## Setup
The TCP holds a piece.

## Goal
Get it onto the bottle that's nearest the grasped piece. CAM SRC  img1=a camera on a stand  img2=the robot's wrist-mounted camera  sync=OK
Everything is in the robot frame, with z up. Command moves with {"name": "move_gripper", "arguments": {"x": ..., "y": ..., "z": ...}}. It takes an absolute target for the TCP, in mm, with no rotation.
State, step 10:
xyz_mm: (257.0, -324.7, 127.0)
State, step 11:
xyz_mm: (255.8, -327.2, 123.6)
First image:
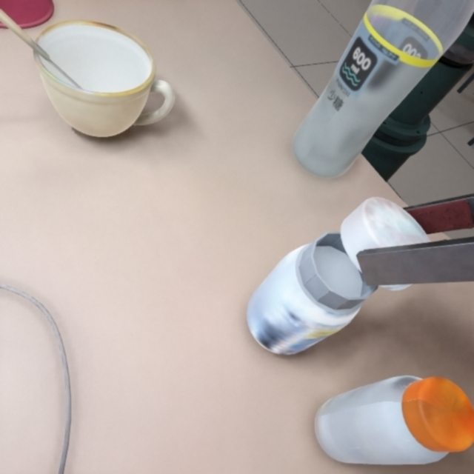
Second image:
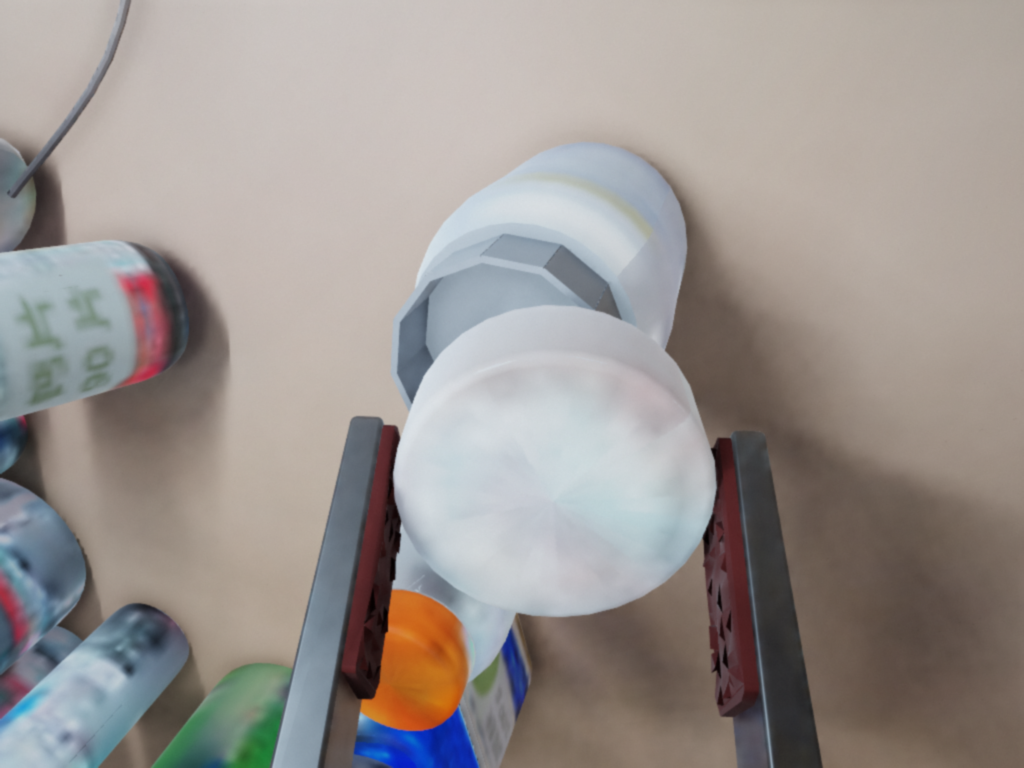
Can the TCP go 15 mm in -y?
{"name": "move_gripper", "arguments": {"x": 255.8, "y": -342.2, "z": 123.6}}
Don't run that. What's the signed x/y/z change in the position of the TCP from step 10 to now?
(-1.2, -2.5, -3.4)
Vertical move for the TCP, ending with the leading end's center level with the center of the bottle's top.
{"name": "move_gripper", "arguments": {"x": 255.8, "y": -327.2, "z": 113.5}}
